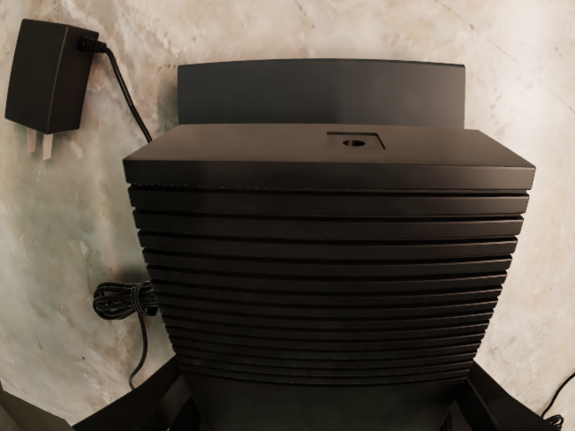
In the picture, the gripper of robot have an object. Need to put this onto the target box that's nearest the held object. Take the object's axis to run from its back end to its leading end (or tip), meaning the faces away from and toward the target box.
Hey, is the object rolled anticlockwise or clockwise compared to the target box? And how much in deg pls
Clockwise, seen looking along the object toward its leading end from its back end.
1° clockwise

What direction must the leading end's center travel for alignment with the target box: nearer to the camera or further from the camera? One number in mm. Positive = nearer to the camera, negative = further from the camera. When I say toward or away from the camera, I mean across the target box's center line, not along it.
10

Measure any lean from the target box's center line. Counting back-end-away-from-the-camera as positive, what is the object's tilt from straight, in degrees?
9 degrees

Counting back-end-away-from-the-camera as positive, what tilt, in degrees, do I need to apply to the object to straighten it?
-9 degrees
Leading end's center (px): (324, 351)
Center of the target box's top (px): (320, 279)
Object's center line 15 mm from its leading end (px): (323, 390)
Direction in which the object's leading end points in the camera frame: [0.03, -0.36, 0.93]
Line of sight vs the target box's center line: 29°
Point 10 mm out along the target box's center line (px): (320, 293)
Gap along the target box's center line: 30 mm
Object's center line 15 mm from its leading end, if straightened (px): (323, 385)
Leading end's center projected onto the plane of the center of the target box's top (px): (324, 301)
